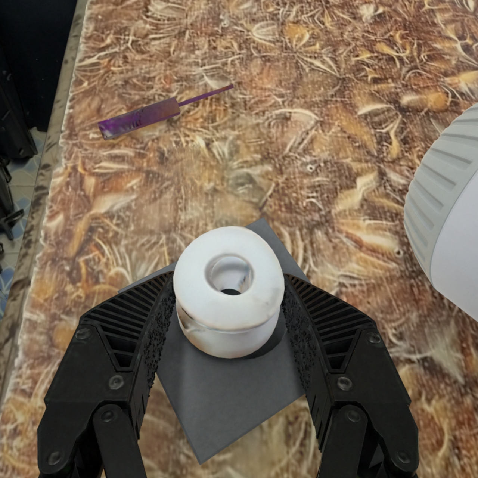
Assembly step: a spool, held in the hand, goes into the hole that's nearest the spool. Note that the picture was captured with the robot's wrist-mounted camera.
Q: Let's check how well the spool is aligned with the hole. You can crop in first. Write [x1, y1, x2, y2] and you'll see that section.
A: [100, 190, 310, 400]
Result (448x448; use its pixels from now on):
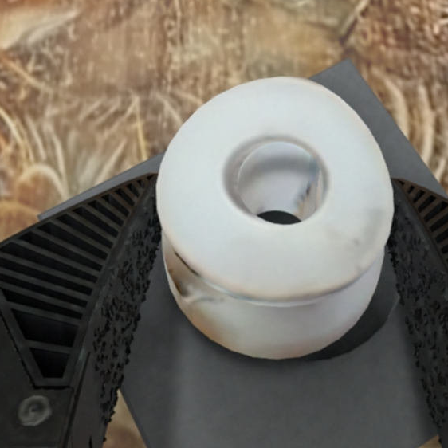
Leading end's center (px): (276, 245)
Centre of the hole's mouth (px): (306, 245)
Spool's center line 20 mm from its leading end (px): (280, 203)
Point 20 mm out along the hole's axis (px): (310, 217)
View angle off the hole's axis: 18 deg
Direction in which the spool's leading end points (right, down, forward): [-0.06, 0.60, 0.80]
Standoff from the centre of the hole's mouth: 5.4 mm
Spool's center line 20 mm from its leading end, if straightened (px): (278, 216)
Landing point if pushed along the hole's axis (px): (276, 252)
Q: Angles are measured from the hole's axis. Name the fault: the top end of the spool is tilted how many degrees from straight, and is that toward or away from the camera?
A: 9 degrees away from the camera
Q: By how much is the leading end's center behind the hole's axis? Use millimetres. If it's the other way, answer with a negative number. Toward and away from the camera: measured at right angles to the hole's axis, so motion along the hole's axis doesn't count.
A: -2.5
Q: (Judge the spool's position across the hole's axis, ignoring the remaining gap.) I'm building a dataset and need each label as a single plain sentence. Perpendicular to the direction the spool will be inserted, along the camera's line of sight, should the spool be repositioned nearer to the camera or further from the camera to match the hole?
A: It should be repositioned further from the camera.
